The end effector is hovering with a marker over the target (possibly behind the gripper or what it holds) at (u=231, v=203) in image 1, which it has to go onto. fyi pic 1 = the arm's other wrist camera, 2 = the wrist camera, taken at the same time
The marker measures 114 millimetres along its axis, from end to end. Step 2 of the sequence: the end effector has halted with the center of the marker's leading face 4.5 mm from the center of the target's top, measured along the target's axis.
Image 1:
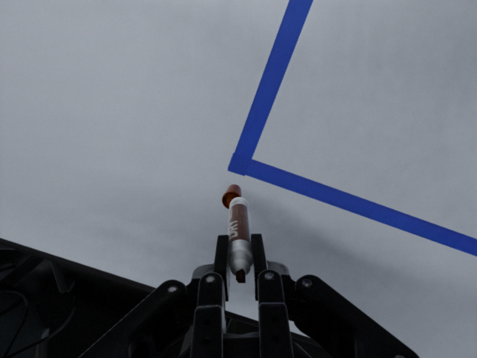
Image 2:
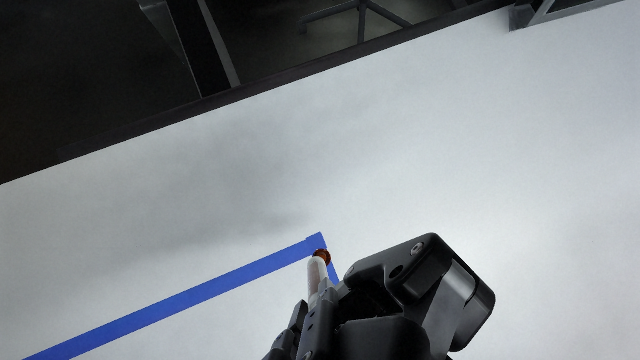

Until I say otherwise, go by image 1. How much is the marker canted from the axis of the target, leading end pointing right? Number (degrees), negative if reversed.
-4
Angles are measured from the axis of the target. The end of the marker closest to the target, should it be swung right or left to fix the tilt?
It should be swung right.
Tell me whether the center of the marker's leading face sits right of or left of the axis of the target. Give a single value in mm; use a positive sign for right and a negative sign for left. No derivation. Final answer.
7.6
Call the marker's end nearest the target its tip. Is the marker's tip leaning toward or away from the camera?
It's leaning away from the camera.
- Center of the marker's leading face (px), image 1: (239, 205)
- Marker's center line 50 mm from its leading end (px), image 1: (239, 230)
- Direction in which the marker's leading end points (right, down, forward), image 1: [0.00, -0.28, 0.96]
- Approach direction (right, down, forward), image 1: [0.08, -0.38, 0.92]
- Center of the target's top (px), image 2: (321, 259)
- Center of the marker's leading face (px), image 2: (316, 265)
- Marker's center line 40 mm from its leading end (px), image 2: (318, 280)
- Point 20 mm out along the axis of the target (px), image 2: (323, 262)
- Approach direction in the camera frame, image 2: [-0.05, 0.16, 0.99]
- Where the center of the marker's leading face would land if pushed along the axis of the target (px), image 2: (316, 264)
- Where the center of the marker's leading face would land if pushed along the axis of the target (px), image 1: (239, 203)
